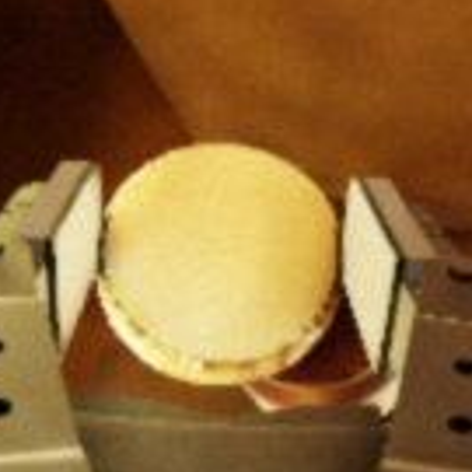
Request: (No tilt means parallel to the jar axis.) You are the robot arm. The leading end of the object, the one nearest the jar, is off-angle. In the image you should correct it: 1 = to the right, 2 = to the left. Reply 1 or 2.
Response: 1
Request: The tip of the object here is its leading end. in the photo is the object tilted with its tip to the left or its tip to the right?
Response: left
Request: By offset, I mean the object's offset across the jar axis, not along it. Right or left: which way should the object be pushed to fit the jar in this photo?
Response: It should be pushed to the right.
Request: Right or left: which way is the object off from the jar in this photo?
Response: It's off to the left.
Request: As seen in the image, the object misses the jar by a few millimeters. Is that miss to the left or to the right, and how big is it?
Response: To the left, 16.5 mm
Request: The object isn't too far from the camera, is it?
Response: Yes, it is.
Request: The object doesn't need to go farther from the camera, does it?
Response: No, it doesn't.
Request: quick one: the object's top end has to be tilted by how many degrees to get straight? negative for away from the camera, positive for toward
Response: -5.5°
